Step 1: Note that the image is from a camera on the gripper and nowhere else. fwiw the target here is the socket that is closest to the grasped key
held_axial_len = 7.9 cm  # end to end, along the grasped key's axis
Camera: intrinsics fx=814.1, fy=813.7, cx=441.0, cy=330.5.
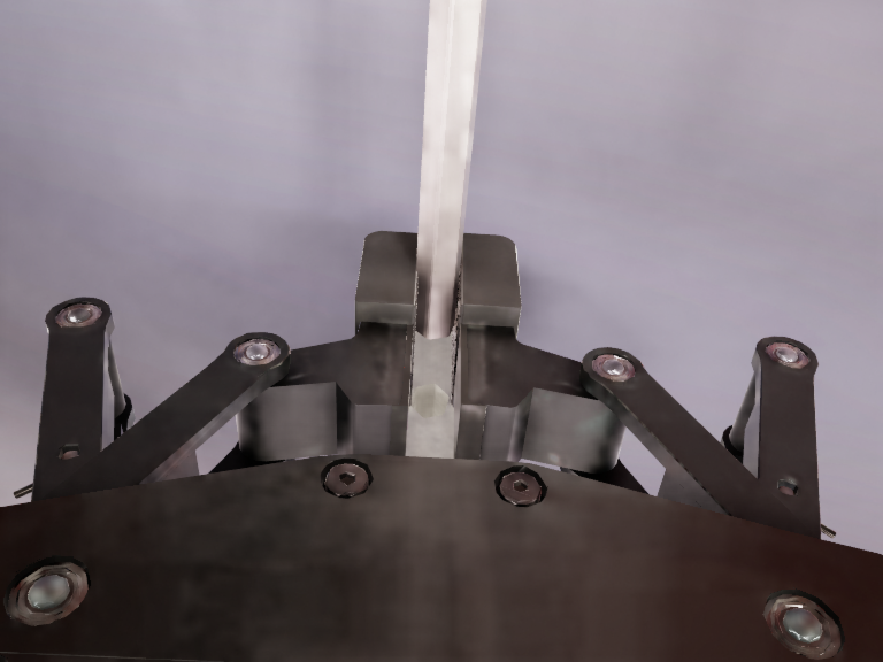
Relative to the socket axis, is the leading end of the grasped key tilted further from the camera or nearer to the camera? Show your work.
Leading end at (433, 327)
30 mm back along its center line: (447, 147)
If it were straight, that would be at (444, 195)
The difference has a component of 54.7 px further from the camera
At about 6.66 px/mm, that's 54.7 / 6.66 = 8.2 mm
Its tail end leans asin(8.2 / 30) = 16° that way, so its leading end points nearer to the camera
Answer: nearer
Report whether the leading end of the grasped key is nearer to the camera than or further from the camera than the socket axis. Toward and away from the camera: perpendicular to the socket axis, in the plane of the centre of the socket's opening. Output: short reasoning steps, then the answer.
Leading end at (433, 327), socket at (429, 400)
Gap along the axis ≈ 34.1 mm
Pushed straight in, it lands at (426, 420)
Its miss has a component of 19.8 px nearer to the camera
Scale that way ≈ 5.03 px/mm
Offset = 19.8 / 5.03 = 3.9 mm
Answer: nearer
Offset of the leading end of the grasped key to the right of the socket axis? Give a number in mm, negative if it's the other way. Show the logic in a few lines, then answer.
Leading end at (433, 327), socket at (429, 400)
Gap along the axis ≈ 34.1 mm
Pushed straight in, it lands at (426, 420)
Its miss has a component of 1.7 px to the left
Scale that way ≈ 5.48 px/mm
Offset = 1.7 / 5.48 = 0.3 mm
Answer: -0.3
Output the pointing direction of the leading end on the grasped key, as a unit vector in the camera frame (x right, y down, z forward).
[-0.06, 0.71, 0.70]
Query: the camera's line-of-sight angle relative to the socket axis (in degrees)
25
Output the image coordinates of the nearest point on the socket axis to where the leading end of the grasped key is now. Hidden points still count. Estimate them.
(437, 304)
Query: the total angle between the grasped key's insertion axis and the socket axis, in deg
16
